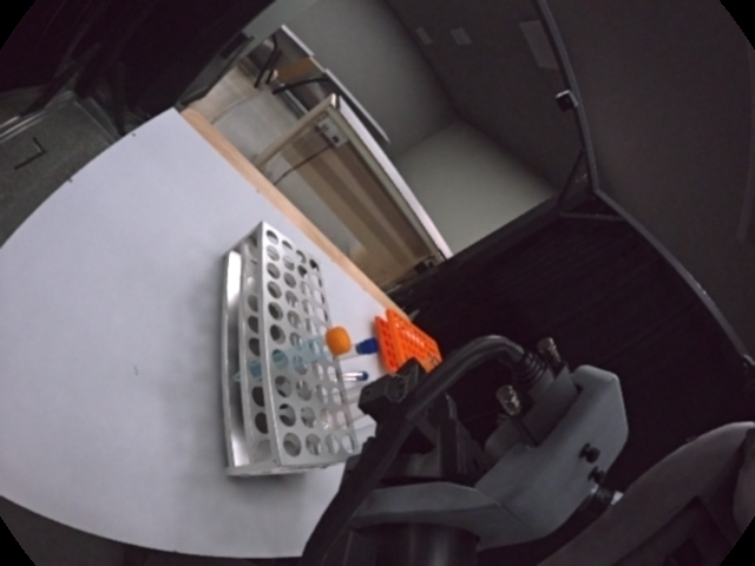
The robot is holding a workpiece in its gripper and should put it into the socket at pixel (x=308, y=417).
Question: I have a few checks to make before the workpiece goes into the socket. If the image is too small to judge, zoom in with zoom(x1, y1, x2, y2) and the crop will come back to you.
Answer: zoom(240, 370, 360, 490)
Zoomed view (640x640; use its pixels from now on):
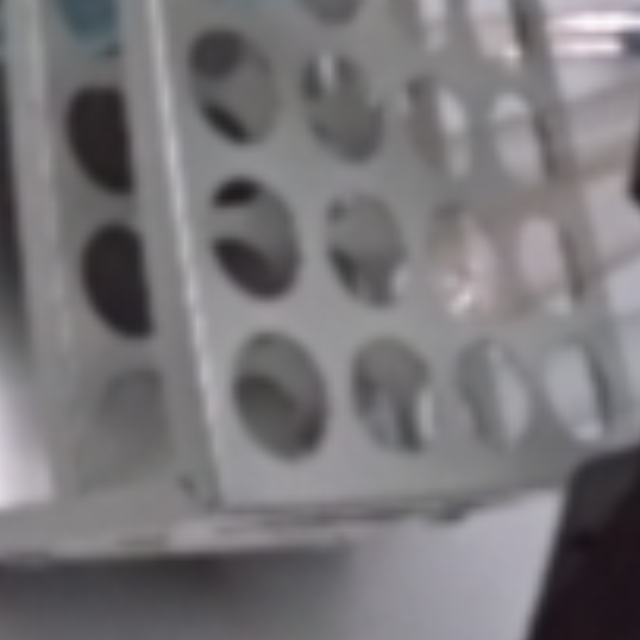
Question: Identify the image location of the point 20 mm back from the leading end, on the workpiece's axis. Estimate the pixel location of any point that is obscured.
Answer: (551, 240)
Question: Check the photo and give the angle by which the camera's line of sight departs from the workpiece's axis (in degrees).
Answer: 54
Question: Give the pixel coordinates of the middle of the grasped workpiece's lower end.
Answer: (445, 291)
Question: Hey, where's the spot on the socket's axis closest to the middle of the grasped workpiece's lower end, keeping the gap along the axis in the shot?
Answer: (450, 223)
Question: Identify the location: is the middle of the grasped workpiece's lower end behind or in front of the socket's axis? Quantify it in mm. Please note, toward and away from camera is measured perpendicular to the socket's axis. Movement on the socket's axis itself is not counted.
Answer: 6 mm in front
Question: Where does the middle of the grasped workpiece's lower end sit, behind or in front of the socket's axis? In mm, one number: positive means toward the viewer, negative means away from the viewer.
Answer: +6
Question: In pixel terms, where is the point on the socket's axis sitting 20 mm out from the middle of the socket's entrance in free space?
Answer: (465, 218)
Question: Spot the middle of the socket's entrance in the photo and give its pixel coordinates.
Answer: (367, 250)
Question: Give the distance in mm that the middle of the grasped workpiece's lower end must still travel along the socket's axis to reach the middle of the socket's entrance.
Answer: 17 mm
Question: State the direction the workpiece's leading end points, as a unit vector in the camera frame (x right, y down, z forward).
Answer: [-0.80, 0.55, 0.23]
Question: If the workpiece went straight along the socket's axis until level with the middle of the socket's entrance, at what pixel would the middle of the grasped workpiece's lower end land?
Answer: (360, 315)
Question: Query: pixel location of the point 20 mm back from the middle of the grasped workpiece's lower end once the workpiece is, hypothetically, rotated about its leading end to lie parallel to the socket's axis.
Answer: (554, 257)
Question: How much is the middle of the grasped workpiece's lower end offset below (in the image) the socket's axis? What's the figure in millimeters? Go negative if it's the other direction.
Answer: +9
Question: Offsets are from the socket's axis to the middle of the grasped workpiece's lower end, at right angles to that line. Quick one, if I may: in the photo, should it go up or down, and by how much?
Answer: Up, 9 mm
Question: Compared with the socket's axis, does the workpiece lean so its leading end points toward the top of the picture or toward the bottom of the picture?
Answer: Down
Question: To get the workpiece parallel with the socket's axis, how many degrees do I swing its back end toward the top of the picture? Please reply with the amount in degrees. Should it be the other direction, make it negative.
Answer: -7
